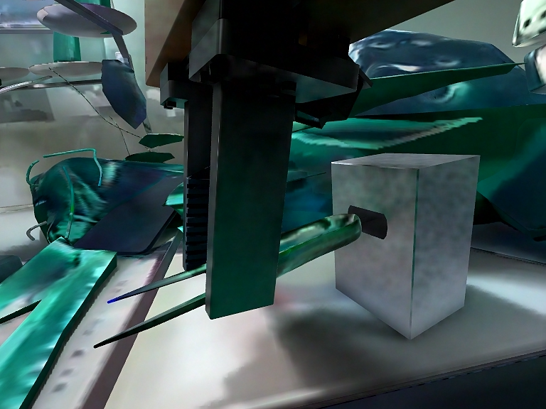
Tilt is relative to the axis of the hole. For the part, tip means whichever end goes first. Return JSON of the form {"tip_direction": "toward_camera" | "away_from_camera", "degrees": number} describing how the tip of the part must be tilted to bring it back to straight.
{"tip_direction": "away_from_camera", "degrees": 3}

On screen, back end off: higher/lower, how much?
Lower, 4°

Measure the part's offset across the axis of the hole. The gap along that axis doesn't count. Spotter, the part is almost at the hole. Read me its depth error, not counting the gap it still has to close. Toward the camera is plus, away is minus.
-3 mm

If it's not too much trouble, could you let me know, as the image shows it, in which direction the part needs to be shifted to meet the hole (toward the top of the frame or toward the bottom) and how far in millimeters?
Toward the bottom of the frame, 1 mm
